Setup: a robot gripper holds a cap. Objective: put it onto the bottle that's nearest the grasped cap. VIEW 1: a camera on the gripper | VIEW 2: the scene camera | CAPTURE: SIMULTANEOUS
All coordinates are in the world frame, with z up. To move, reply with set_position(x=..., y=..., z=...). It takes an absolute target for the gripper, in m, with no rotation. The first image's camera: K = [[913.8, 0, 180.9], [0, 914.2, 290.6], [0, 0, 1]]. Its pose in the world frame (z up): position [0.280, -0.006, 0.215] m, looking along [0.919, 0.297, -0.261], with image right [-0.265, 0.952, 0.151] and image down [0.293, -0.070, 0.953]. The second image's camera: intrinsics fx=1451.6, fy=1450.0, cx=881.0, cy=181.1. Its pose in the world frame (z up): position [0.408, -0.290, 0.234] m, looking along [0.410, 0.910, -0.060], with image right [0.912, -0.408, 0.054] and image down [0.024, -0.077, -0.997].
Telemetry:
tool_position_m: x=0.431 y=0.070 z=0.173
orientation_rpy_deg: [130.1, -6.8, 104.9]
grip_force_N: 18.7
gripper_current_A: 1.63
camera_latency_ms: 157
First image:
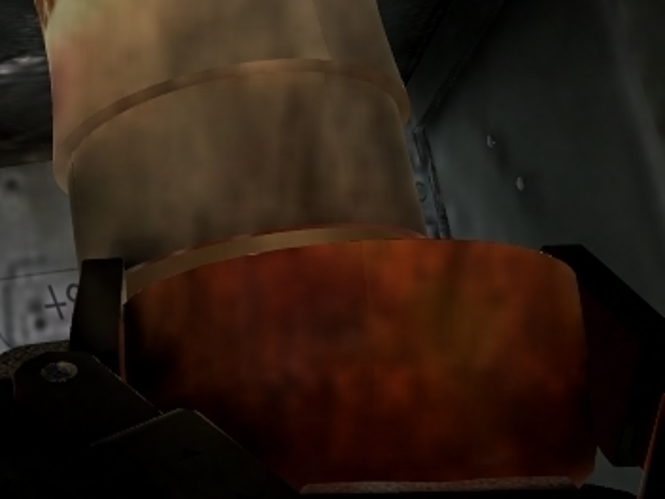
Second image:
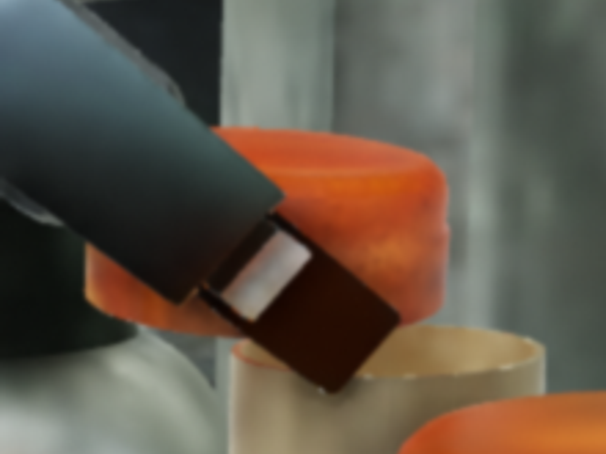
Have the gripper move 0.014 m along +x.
set_position(x=0.445, y=0.070, z=0.173)

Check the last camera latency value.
157 ms
